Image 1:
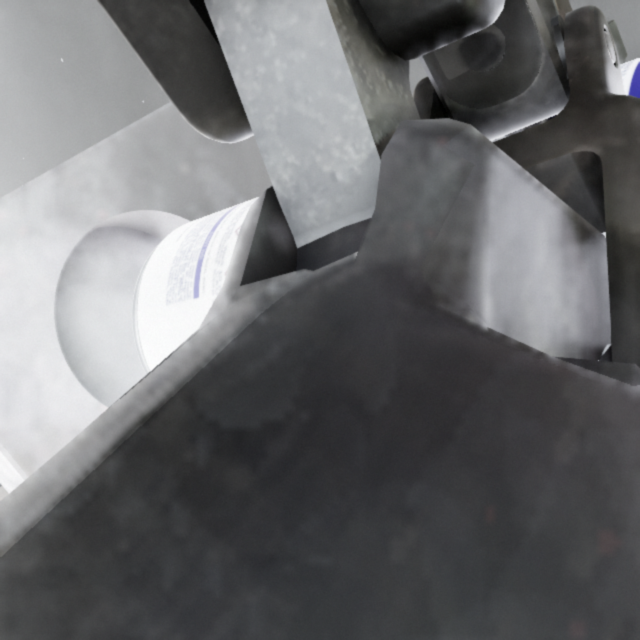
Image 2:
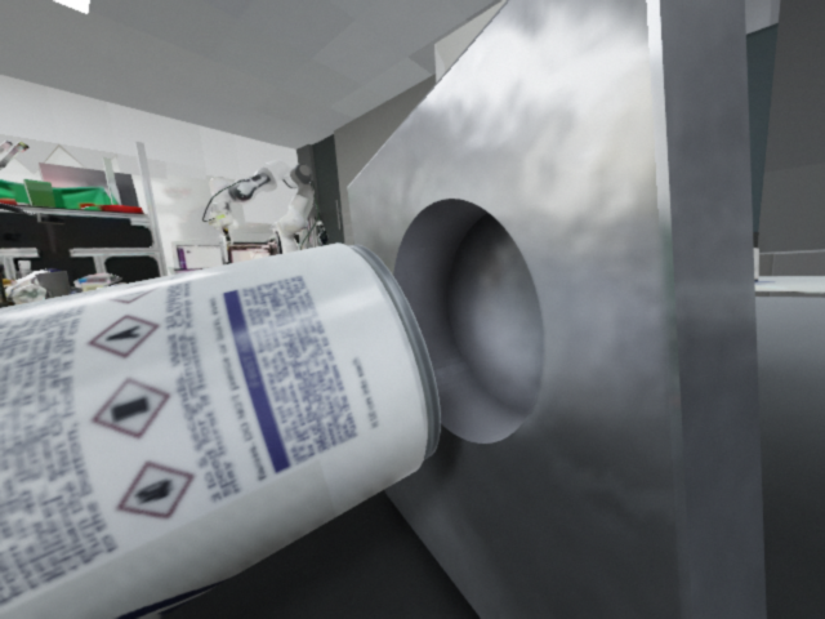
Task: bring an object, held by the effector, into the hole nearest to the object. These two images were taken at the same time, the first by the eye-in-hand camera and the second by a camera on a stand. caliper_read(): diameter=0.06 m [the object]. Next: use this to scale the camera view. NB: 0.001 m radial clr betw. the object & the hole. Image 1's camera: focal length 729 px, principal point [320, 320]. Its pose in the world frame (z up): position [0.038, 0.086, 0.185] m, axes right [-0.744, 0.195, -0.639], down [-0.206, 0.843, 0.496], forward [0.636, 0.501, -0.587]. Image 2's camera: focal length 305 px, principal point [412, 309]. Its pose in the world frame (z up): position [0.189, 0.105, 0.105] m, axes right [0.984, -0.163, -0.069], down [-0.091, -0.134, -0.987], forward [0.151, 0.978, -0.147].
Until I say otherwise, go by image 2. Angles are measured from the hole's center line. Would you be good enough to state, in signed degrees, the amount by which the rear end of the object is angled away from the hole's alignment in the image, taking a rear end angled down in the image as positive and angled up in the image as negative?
+8°
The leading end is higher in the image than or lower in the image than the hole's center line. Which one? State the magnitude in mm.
Lower, 4.1 mm
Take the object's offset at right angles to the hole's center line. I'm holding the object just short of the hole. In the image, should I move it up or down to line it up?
up
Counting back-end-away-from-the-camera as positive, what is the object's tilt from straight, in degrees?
5 degrees
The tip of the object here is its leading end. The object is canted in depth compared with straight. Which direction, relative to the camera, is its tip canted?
Toward the camera
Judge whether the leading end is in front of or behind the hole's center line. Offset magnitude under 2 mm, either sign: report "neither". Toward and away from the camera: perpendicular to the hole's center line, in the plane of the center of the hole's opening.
Behind
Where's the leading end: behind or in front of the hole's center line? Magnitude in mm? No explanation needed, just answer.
Behind, 10.6 mm
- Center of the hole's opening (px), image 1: [160, 314]
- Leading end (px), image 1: [217, 325]
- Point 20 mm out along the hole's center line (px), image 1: [194, 307]
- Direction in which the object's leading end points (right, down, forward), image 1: [-0.74, 0.14, 0.66]
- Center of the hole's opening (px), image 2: [443, 322]
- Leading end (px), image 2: [381, 350]
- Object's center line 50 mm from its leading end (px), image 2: [159, 432]
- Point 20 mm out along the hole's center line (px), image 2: [373, 335]
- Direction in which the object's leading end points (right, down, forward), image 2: [0.87, -0.28, 0.42]
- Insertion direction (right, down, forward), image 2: [0.87, -0.13, 0.48]
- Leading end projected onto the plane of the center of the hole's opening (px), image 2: [426, 340]
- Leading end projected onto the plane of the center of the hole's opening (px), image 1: [192, 329]
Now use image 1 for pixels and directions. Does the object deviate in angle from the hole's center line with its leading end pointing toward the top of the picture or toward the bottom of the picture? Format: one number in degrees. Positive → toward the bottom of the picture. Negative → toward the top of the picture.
1
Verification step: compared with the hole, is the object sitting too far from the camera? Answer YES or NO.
YES
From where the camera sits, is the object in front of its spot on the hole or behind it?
behind
